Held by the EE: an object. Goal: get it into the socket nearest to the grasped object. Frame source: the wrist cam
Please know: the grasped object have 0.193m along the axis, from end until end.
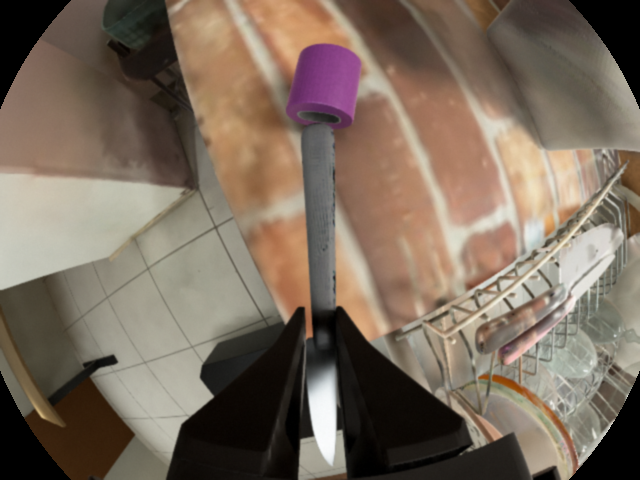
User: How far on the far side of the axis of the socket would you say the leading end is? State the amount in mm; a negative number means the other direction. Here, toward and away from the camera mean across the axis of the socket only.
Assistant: -0.4
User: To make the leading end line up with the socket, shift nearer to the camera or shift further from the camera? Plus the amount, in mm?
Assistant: 0.4 mm further
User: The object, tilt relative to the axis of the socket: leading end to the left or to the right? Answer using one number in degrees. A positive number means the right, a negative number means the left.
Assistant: -11
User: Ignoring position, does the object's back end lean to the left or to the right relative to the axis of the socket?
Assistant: right
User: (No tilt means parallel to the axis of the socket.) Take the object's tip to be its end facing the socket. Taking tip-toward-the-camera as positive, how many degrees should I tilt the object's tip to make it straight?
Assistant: 8 degrees
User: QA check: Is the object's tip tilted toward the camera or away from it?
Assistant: The tip is tilted 8° away from the camera.
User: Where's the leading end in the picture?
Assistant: (317, 124)
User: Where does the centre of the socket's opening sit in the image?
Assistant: (319, 117)
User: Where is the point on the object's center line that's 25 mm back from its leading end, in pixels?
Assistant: (319, 175)
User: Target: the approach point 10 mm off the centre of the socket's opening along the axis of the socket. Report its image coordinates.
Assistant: (315, 136)
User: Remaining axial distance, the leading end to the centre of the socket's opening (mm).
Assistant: 4.1 mm
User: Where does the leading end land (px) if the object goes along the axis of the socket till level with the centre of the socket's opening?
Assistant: (318, 117)
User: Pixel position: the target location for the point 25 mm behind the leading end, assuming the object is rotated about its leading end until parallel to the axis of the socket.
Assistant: (307, 176)
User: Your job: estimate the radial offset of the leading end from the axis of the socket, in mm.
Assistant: 0.4
